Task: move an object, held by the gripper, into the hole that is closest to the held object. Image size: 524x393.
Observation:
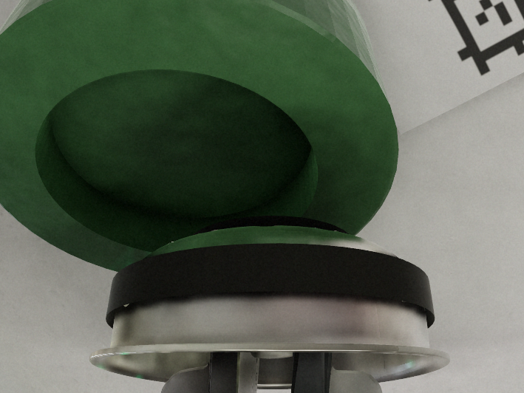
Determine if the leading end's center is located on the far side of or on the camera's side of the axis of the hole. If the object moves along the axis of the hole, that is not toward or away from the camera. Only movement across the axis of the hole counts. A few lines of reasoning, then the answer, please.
Leading end at (270, 250), hole at (173, 183)
Gap along the axis ≈ 18.3 mm
Pushed straight in, it lands at (269, 193)
Its miss has a component of 3.9 px away from the camera
Scale that way ≈ 2.29 px/mm
Offset = 3.9 / 2.29 = 1.7 mm
Answer: far side

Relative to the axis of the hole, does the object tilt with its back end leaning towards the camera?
no

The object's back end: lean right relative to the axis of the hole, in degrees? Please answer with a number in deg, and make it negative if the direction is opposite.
1
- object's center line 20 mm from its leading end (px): (270, 329)
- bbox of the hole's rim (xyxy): [35, 69, 317, 256]
